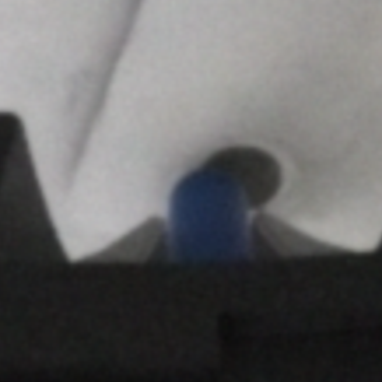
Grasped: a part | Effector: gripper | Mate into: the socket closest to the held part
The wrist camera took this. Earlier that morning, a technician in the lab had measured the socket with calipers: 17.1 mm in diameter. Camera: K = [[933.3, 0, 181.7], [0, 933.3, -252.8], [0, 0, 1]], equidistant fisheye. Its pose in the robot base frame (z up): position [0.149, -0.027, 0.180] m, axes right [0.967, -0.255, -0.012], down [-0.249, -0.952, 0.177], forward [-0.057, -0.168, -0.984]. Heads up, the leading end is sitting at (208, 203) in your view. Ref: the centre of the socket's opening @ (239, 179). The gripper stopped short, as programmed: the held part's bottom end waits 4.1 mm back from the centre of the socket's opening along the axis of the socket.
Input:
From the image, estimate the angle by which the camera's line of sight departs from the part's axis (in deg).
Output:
24°

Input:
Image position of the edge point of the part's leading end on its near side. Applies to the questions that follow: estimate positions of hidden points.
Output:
(206, 168)

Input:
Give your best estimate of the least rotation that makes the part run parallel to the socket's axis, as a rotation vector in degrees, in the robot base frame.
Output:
[13, -3, 0]

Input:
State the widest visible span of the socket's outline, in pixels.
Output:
83 px

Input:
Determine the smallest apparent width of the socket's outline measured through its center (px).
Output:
64 px

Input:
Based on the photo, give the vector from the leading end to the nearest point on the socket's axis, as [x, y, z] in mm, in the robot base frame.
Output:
[7.1, 1.3, 0.0]

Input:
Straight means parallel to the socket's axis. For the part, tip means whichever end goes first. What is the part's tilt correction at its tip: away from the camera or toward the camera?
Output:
The tip needs 14° toward the camera.

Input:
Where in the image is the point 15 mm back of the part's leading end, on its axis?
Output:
(209, 234)

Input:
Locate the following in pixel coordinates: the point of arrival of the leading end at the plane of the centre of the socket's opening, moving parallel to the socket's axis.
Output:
(207, 191)

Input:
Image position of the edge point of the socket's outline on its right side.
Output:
(281, 177)

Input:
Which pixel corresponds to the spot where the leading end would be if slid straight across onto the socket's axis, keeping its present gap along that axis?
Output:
(240, 191)

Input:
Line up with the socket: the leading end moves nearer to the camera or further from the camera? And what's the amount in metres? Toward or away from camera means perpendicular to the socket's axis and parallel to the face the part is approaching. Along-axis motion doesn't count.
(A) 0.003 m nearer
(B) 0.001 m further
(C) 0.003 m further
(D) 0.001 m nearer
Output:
A

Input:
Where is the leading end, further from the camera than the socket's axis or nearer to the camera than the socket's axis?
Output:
further

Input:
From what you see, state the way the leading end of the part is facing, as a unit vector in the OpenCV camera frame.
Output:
[0.01, 0.06, 1.00]

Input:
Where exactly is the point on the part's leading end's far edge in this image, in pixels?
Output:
(209, 236)
